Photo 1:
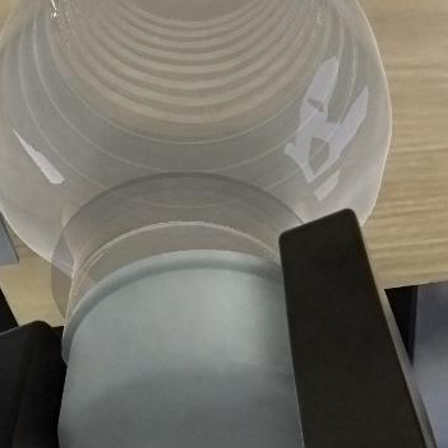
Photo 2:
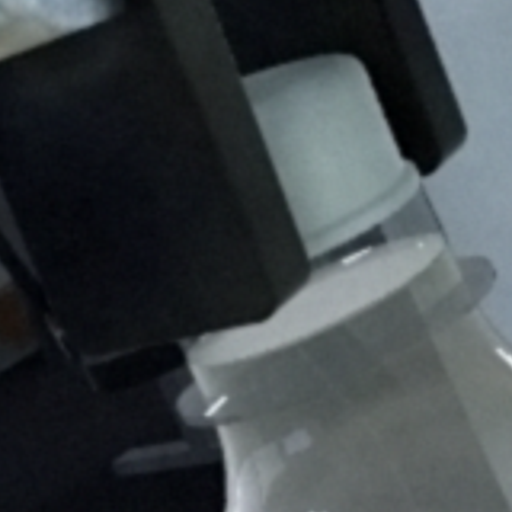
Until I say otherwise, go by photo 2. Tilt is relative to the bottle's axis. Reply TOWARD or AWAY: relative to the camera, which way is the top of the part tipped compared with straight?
TOWARD
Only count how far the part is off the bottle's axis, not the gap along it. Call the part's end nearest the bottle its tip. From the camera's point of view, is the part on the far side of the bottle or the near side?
The near side
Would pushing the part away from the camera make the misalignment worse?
No
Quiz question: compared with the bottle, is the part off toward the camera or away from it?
Toward it
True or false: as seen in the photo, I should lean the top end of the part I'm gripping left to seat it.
True
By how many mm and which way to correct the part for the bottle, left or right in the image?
1.7 mm right
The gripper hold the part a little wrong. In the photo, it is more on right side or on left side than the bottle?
Left side
